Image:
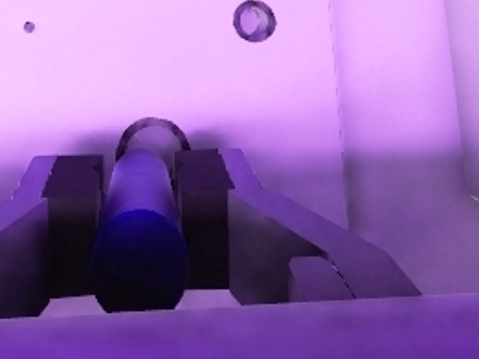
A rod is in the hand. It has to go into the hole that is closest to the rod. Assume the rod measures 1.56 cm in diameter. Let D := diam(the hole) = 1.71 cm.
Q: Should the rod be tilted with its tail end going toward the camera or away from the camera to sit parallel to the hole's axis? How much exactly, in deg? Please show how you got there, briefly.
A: If it were straight, the rod would be seen about 22° from end-on
It's seen about 14° from end-on
Its tail end leans 22 - 14 = 8° toward the camera, so its leading end points away from the camera
Answer: 8° away

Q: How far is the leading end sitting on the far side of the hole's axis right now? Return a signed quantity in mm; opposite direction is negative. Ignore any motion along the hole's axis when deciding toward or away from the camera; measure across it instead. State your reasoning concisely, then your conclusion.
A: Leading end at (140, 178), hole at (153, 157)
Gap along the axis ≈ 3.1 mm
Pushed straight in, it lands at (140, 174)
Its miss has a component of 15.4 px away from the camera
Scale that way ≈ 3.69 px/mm
Offset = 15.4 / 3.69 = 4.2 mm
Answer: 4.2

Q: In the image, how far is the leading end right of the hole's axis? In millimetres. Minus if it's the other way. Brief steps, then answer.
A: Leading end at (140, 178), hole at (153, 157)
Gap along the axis ≈ 3.1 mm
Pushed straight in, it lands at (140, 174)
Its miss has a component of 14.8 px left
Scale that way ≈ 3.5 px/mm
Offset = 14.8 / 3.5 = 4.2 mm
Answer: -4.2

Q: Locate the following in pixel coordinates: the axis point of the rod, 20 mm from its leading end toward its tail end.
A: (140, 203)

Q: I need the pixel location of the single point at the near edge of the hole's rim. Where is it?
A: (151, 126)

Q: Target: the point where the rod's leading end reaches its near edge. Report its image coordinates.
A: (138, 148)

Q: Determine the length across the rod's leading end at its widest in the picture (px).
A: 62

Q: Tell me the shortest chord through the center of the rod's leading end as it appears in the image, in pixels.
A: 56

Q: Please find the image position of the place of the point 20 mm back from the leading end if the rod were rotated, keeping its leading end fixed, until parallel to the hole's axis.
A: (141, 215)
